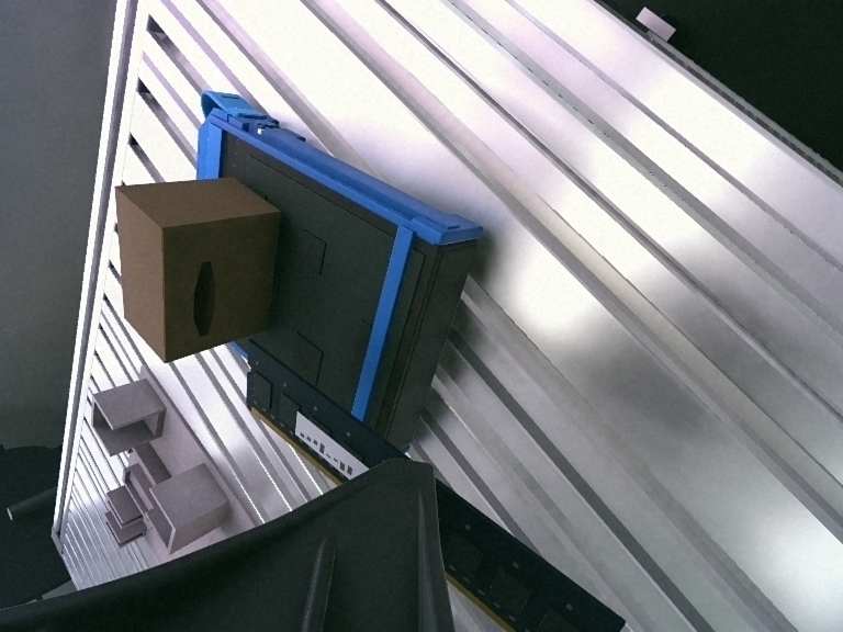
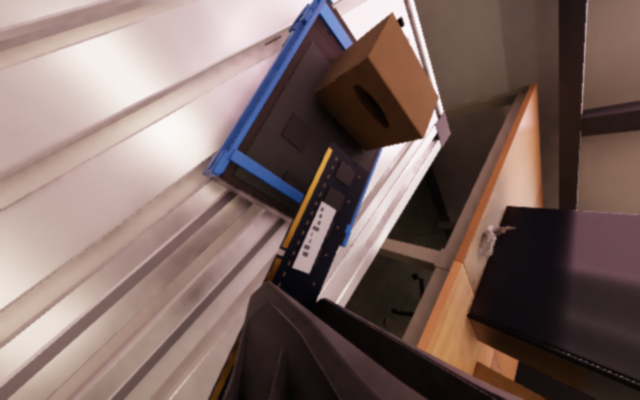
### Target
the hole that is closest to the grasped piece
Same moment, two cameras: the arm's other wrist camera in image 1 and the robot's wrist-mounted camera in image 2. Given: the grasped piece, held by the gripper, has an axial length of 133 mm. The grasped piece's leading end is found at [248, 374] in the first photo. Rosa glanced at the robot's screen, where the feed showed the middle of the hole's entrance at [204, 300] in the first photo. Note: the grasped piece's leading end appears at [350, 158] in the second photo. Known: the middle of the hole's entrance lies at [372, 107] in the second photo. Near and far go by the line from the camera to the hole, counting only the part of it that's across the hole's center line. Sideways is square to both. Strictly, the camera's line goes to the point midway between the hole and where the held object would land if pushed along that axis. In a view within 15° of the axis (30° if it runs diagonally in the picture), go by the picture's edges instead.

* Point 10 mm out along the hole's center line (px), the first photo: [218, 313]
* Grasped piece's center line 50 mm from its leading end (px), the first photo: [348, 454]
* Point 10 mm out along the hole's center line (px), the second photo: [366, 120]
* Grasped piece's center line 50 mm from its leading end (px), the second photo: [310, 248]
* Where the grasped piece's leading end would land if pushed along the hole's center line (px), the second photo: [378, 99]
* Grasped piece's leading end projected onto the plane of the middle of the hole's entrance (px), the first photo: [187, 312]
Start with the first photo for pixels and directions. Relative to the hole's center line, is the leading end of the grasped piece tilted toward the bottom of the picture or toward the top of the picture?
Down
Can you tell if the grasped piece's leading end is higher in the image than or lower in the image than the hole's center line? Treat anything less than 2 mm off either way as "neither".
Lower
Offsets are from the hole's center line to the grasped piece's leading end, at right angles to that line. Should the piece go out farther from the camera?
Yes
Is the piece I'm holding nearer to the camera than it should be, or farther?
It's nearer than it should be.
